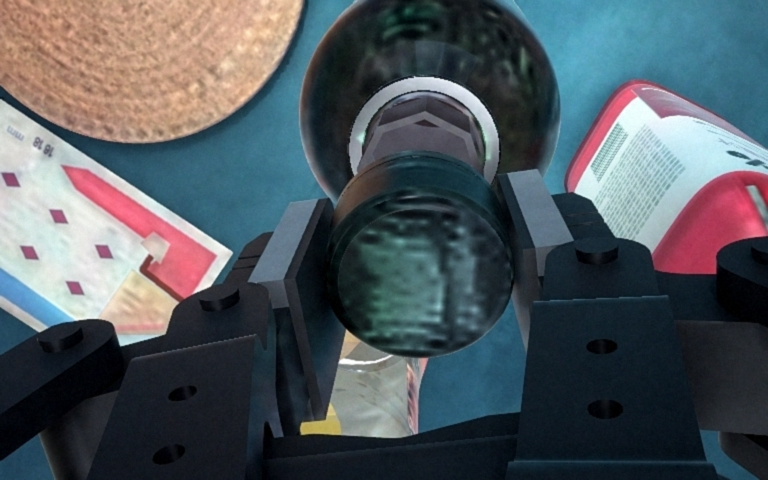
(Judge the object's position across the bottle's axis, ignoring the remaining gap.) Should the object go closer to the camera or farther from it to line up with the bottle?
Closer
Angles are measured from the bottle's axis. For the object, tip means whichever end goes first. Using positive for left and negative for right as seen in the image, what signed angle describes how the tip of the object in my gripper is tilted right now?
3°
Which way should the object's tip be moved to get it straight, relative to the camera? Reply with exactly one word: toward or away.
away
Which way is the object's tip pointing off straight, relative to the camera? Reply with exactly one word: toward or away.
toward
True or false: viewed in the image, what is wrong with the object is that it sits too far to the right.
True
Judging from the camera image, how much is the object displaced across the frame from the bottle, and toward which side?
0.9 mm toward the right
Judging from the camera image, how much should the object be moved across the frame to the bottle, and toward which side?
0.9 mm toward the left
